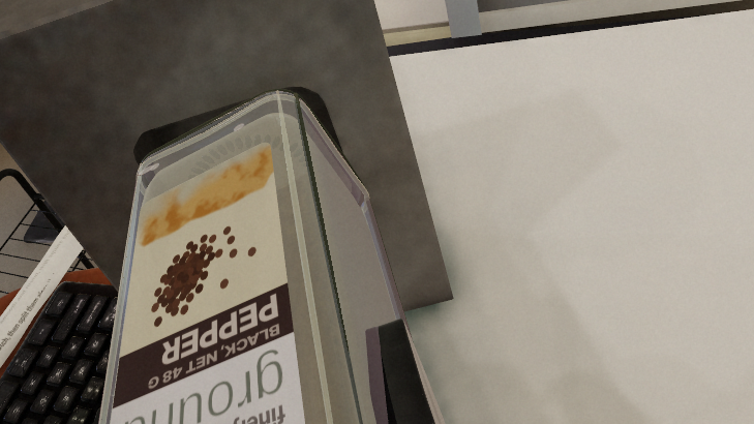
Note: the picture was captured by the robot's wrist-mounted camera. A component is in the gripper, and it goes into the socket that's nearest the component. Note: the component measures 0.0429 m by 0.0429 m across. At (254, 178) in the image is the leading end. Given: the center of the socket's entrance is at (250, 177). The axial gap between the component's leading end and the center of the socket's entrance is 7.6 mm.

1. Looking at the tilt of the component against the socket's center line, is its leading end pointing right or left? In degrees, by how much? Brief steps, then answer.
Leading end at (254, 178)
50 mm back along its center line: (272, 387)
If it were straight, that would be at (275, 396)
The difference has a component of 1.9 px left
At about 6.05 px/mm, that's 1.9 / 6.05 = 0.3 mm
Its rear end leans asin(0.3 / 50) = 0° that way
=> 0 deg

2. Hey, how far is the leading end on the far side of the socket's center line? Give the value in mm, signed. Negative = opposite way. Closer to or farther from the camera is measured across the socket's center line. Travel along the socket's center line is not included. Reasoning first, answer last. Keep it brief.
Leading end at (254, 178), socket at (250, 177)
Gap along the axis ≈ 7.6 mm
Pushed straight in, it lands at (252, 156)
Its miss has a component of 21.0 px closer to the camera
Scale that way ≈ 2.95 px/mm
Offset = 21.0 / 2.95 = 7.1 mm
=> -7.1

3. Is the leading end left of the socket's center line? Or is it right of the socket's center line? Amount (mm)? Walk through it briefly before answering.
Leading end at (254, 178), socket at (250, 177)
Gap along the axis ≈ 7.6 mm
Pushed straight in, it lands at (252, 156)
Its miss has a component of 3.9 px right
Scale that way ≈ 4.06 px/mm
Offset = 3.9 / 4.06 = 1.0 mm
=> Right, 1.0 mm

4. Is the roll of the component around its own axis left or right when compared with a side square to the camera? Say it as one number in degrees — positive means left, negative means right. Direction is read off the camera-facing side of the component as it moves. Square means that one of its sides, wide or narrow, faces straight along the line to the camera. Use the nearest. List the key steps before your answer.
Across its leading end, its midline runs from (180, 215) to (334, 139)
Square to the camera, that would run from (164, 186) to (344, 170)
So it's rolled about 27° left
=> +27

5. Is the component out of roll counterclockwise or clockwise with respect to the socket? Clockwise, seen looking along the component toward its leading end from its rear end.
Counterclockwise

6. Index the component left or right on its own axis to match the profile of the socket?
Right

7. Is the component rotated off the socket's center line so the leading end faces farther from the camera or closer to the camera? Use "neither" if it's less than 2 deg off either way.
Farther

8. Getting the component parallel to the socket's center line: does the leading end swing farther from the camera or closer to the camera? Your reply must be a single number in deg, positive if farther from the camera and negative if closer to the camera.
-3

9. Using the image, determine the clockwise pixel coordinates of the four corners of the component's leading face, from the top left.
(126, 159), (288, 73), (374, 196), (227, 265)
